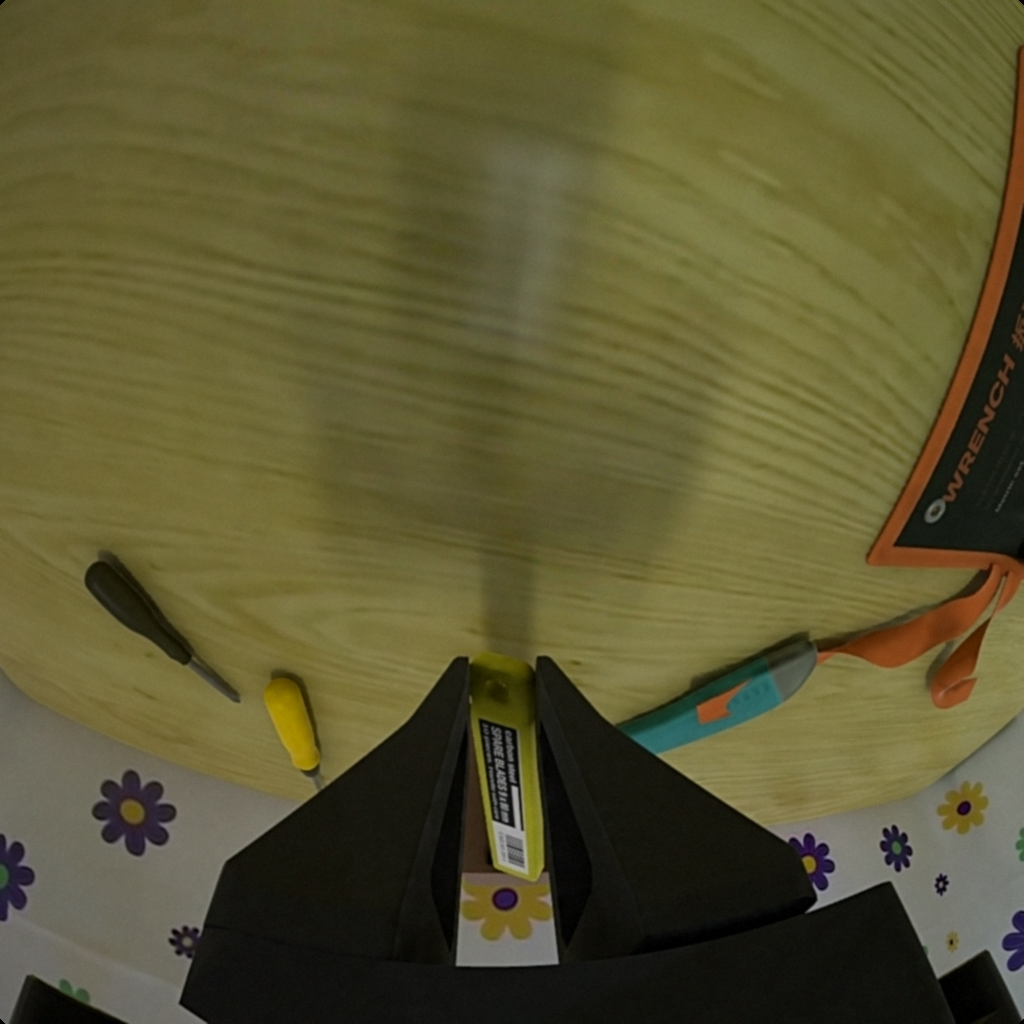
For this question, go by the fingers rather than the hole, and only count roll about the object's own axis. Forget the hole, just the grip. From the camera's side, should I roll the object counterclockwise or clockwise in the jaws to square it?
counterclockwise

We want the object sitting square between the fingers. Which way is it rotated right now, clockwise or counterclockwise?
Right now it's rotated clockwise, by 27°.

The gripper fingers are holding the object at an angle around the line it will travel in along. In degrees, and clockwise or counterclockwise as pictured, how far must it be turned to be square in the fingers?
27 degrees, counterclockwise

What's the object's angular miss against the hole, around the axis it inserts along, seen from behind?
25 degrees clockwise

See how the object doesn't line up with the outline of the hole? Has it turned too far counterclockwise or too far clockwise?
clockwise

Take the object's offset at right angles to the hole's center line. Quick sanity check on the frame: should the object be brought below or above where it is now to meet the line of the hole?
Above

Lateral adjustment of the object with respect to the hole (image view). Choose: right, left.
Left

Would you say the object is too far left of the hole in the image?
No

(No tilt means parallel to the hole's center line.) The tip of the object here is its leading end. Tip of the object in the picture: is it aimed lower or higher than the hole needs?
lower
